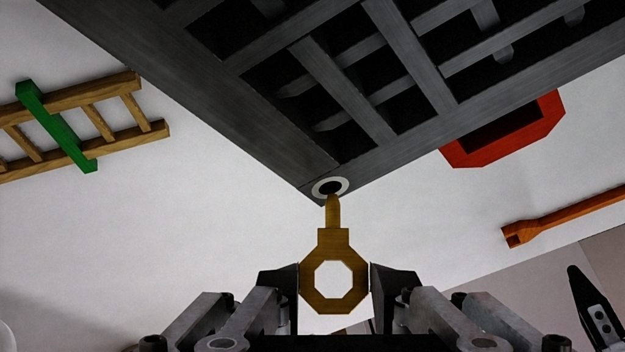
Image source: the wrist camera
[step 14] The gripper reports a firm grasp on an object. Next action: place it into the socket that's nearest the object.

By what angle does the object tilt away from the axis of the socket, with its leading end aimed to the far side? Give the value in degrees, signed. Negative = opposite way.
-19
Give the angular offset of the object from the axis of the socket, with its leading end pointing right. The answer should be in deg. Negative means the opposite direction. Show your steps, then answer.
Leading end at (332, 194)
30 mm back along its center line: (333, 272)
If it were straight, that would be at (352, 262)
The difference has a component of 21.6 px left
At about 2.72 px/mm, that's 21.6 / 2.72 = 7.9 mm
Its rear end leans asin(7.9 / 30) = 15° that way, so its leading end points right
Answer: 15
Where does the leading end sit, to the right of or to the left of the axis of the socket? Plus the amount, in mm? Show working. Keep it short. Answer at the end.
Leading end at (332, 194), socket at (330, 187)
Gap along the axis ≈ 3.0 mm
Pushed straight in, it lands at (330, 187)
Its miss has a component of 0.5 px right
Scale that way ≈ 2.57 px/mm
Offset = 0.5 / 2.57 = 0.2 mm
Answer: right, 0.2 mm
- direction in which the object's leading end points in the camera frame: [0.00, -0.97, 0.22]
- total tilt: 25 degrees
